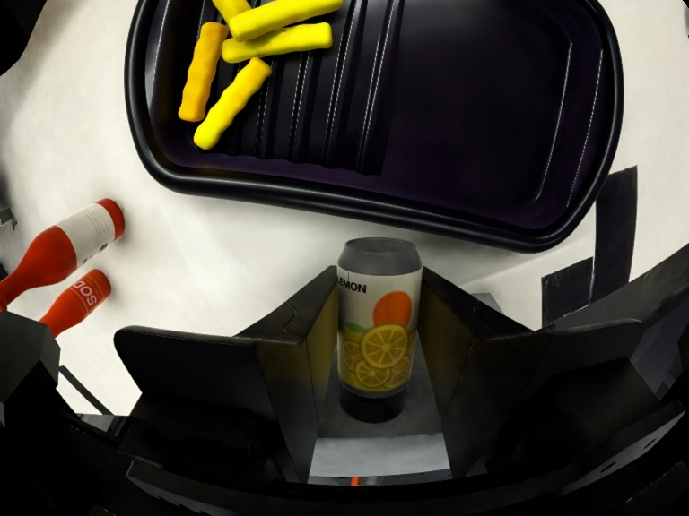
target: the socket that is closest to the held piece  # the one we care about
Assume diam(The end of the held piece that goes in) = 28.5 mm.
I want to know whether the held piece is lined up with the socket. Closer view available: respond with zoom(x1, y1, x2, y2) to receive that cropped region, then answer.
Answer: zoom(170, 170, 480, 480)
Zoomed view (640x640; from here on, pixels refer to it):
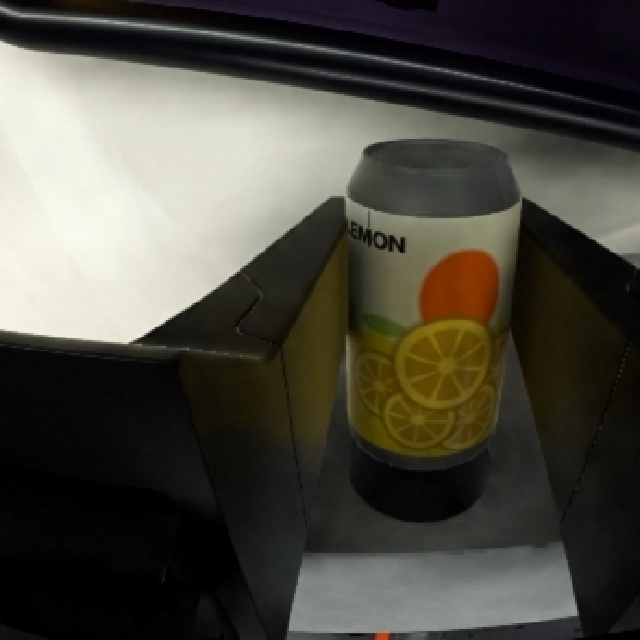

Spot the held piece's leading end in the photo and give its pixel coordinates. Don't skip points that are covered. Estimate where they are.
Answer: [421, 424]

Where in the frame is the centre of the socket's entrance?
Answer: [419, 461]

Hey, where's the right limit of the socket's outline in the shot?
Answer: [492, 467]

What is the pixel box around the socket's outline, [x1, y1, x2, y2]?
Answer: [346, 408, 491, 522]

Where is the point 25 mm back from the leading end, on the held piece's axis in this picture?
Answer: [428, 309]

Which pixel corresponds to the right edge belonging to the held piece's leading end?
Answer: [495, 428]

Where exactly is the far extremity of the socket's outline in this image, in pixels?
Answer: [425, 408]

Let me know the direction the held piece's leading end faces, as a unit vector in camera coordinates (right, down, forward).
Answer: [0.00, 0.97, 0.25]

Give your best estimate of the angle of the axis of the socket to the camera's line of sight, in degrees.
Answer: 37

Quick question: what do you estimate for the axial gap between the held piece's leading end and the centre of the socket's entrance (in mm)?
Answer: 9.6

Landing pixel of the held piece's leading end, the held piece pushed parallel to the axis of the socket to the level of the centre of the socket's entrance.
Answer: [418, 454]

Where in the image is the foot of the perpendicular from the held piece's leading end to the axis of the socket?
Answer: [423, 432]

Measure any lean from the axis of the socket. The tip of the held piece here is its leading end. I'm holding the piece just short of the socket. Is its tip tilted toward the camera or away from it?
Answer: Toward the camera.

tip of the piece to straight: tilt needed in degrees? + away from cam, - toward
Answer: +12°

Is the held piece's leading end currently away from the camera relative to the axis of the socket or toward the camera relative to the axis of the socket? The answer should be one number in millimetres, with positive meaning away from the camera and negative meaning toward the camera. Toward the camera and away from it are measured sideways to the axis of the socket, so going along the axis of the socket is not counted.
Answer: 1.8

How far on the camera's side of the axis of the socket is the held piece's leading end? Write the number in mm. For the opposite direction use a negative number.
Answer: -1.8

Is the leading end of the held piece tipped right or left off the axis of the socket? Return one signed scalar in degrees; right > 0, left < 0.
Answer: 2
